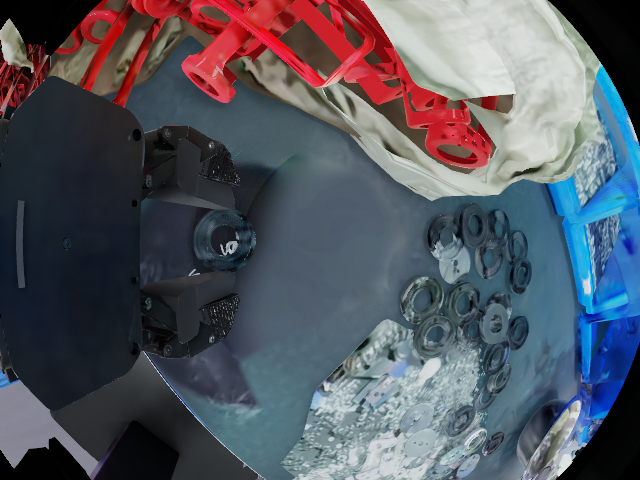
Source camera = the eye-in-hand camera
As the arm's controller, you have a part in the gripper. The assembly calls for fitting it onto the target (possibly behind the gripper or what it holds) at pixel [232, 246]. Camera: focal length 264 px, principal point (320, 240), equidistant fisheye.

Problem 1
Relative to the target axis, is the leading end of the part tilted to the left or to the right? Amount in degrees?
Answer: Can't tell exactly from this view: probably between 16° left and 14° right. A closer look or another angle would help.
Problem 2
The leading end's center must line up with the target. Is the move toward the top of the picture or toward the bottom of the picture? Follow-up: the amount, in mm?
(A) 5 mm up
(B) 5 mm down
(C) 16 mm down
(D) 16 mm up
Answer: B
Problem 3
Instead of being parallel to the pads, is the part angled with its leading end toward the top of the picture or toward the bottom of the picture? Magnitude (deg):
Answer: Unclear from this view: probably between 5° up and 25° down. I'd look again from closer, or from another side.
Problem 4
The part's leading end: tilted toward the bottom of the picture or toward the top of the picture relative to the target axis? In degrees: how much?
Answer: Can't tell exactly from this view: probably between 21° up and 9° down. A closer look or another angle would help.
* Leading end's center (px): (225, 240)
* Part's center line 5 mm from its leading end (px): (223, 240)
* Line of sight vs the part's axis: 13°
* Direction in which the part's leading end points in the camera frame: [-0.13, 0.02, 0.99]
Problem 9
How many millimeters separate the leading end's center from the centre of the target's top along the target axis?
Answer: Unclear when looking along the axis: roughly 0 to 16 mm. A side view would help.
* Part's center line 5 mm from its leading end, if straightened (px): (224, 240)
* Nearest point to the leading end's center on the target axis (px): (231, 246)
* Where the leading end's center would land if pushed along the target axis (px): (225, 240)
